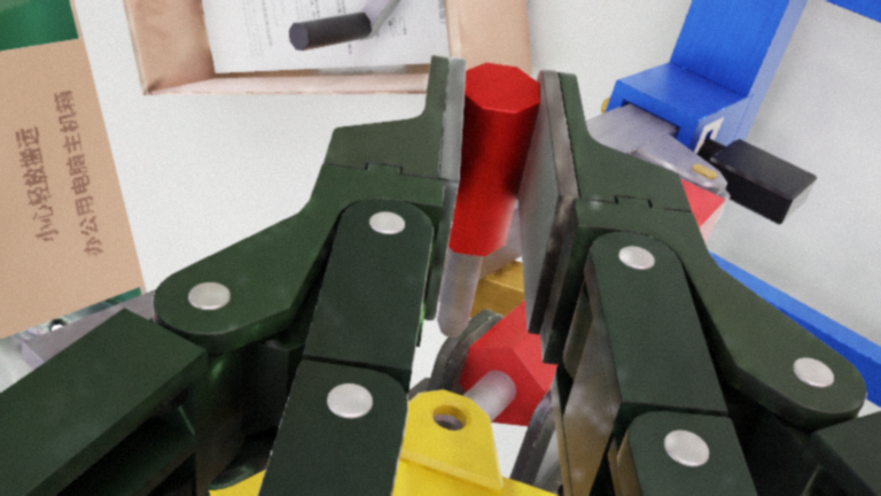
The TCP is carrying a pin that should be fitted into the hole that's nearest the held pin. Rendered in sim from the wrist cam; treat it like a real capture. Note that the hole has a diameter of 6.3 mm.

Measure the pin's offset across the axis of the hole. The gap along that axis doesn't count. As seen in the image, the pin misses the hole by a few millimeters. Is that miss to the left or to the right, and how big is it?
To the left, 4.8 mm

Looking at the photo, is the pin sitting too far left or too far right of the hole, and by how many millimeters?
Too far left, 4.8 mm

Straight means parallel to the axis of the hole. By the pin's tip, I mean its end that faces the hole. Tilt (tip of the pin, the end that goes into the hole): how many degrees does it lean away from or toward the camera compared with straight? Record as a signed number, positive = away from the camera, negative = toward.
14.2°

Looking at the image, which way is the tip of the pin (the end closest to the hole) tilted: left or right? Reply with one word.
right

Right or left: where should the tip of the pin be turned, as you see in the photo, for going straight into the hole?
left

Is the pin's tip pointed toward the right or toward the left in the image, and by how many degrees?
Toward the right, 3.3°

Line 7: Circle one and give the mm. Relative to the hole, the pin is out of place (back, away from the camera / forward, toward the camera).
Back, away from the camera, 14.1 mm

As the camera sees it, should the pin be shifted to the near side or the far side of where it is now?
the near side
